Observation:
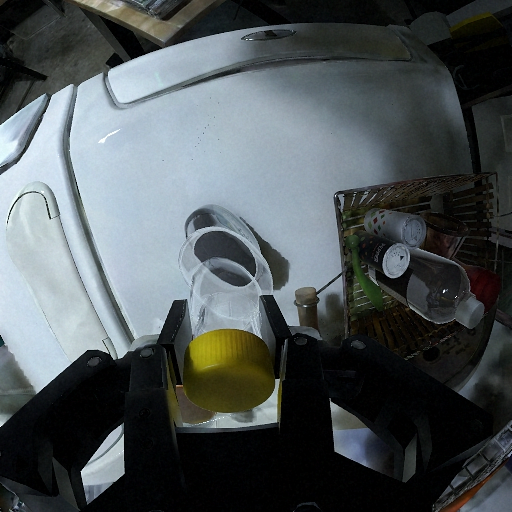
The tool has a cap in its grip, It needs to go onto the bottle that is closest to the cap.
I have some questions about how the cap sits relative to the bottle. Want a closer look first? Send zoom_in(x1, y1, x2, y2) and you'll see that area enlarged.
zoom_in(170, 280, 300, 410)
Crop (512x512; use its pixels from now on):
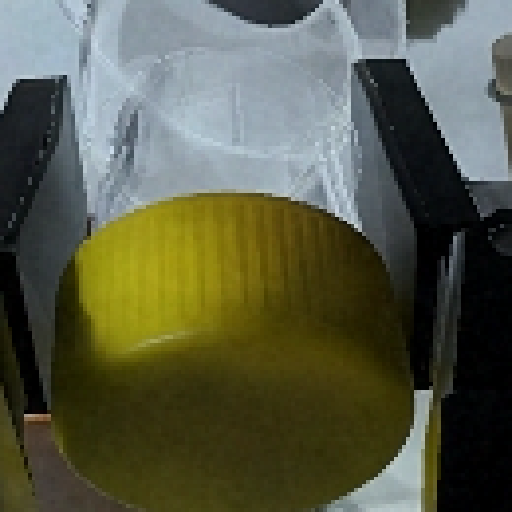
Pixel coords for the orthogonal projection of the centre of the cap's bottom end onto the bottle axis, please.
(229, 283)
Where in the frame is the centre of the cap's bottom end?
(225, 311)
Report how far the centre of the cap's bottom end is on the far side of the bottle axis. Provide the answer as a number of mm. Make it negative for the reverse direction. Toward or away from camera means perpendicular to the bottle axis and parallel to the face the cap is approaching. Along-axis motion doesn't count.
+3.7
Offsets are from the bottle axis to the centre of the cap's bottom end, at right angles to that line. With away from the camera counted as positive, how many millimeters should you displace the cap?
-3.7 mm
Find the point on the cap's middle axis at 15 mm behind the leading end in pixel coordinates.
(234, 428)
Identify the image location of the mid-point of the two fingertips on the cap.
(217, 131)
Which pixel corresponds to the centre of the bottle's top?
(228, 259)
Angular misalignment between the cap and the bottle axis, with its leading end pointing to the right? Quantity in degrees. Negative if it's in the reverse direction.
-1
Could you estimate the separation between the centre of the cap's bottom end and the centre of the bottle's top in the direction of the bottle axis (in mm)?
4.3 mm
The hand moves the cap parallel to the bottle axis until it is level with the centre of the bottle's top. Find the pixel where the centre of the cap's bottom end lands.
(223, 287)
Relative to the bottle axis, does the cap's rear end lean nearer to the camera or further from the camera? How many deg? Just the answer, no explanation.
Further, 10°
